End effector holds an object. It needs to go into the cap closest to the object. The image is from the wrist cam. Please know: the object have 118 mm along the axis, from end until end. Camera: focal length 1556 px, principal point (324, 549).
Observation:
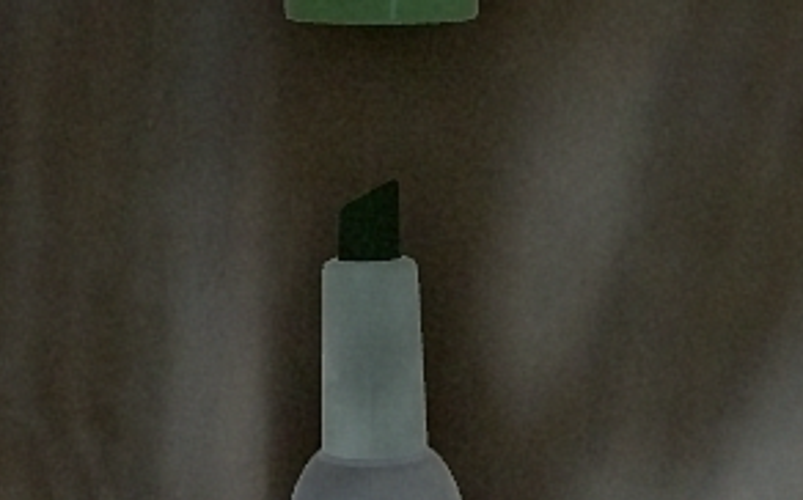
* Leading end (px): (378, 178)
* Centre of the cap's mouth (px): (381, 17)
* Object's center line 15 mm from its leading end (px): (382, 358)
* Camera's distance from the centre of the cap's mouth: 13.4 cm
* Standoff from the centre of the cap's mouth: 12.5 mm
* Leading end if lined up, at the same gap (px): (380, 173)
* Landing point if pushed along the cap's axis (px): (379, 19)

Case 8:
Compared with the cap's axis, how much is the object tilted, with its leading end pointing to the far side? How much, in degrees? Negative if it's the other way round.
5.8

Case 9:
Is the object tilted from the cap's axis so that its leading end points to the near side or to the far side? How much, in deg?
5.8° to the far side

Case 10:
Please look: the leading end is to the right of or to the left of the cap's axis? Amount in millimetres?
0.2 mm left

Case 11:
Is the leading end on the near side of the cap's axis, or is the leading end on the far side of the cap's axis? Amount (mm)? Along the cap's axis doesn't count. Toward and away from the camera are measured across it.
Hard to tell from this view: somewhere between 8.0 mm to the near side and 7.0 mm to the far side. A closer look or another angle would help.
